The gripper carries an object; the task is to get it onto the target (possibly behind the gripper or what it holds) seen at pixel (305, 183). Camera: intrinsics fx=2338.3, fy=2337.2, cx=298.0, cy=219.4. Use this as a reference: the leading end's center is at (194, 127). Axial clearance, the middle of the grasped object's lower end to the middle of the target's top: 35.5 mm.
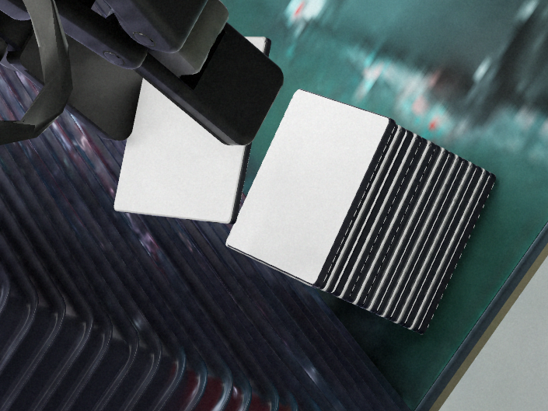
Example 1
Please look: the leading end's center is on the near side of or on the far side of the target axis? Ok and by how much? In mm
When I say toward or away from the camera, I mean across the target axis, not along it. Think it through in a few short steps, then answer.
Leading end at (194, 127), target at (305, 183)
Gap along the axis ≈ 35.5 mm
Pushed straight on, it lands at (306, 182)
Its miss has a component of 0.4 px to the near side
Scale that way ≈ 2.04 px/mm
Offset = 0.4 / 2.04 = 0.2 mm
Final answer: Near side, 0.2 mm
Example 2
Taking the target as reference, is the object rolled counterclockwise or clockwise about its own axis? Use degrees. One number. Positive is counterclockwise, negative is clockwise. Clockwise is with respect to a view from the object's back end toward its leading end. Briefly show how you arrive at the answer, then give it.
Across its leading end, its midline runs from (176, 218) to (211, 37)
Matched to the target, that would run from (166, 215) to (221, 39)
So it's rolled about 10° counterclockwise
Final answer: 10
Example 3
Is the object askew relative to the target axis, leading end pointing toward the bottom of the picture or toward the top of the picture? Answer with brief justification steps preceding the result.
Leading end at (194, 127)
10 mm back along its center line: (162, 119)
If it were straight, that would be at (161, 112)
The difference has a component of 6.0 px toward the bottom of the picture
At about 4.13 px/mm, that's 6.0 / 4.13 = 1.5 mm
Its back end leans asin(1.5 / 10) = 9° that way, so its leading end points toward the top of the picture
Final answer: Up
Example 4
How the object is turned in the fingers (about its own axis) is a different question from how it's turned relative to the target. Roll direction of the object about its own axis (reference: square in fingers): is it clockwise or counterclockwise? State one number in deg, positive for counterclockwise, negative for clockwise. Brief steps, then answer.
Across its leading end, its midline runs from (176, 218) to (211, 37)
Square in the fingers, that would run from (176, 218) to (211, 37)
So it's rolled about 0°
Final answer: 0
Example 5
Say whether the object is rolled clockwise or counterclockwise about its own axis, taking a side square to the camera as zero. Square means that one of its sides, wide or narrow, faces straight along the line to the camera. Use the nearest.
Counterclockwise
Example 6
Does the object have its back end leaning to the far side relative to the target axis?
No
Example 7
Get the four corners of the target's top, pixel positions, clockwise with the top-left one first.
(297, 86), (391, 116), (313, 287), (224, 245)
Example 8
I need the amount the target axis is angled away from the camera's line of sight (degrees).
59°
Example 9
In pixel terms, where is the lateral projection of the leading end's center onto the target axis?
(193, 129)
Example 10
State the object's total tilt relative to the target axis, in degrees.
12°
